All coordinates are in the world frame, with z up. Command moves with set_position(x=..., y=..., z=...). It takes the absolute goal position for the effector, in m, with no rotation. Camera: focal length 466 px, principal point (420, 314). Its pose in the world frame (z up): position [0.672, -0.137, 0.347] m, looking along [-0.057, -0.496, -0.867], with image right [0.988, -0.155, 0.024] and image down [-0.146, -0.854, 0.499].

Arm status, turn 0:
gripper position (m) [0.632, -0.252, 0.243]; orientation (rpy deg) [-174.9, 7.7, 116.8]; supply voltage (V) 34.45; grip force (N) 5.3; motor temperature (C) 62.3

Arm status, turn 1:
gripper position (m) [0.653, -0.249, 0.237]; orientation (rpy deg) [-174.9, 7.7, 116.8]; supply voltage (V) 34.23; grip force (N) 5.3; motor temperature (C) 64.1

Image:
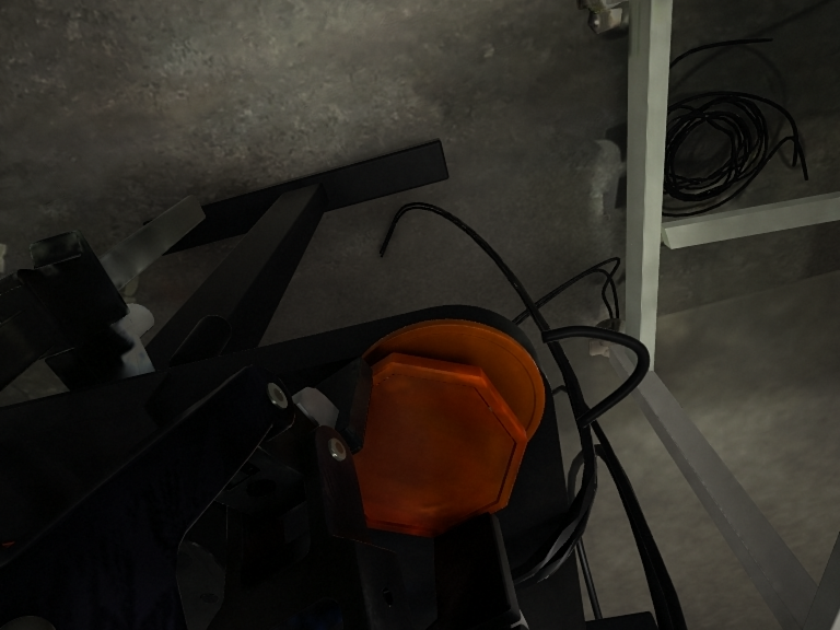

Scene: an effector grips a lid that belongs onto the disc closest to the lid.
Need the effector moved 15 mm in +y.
set_position(x=0.653, y=-0.234, z=0.237)
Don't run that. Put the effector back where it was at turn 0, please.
set_position(x=0.632, y=-0.252, z=0.243)
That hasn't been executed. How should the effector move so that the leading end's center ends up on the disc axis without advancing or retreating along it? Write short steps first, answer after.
Now at [0.653, -0.249, 0.237]
Move by [0.010, 0.005, 0.000]
x: 0.653 + 0.010 = 0.663
y: -0.249 + 0.005 = -0.244
z: 0.237 + 0.000 = 0.237
Final answer: set_position(x=0.663, y=-0.244, z=0.237)
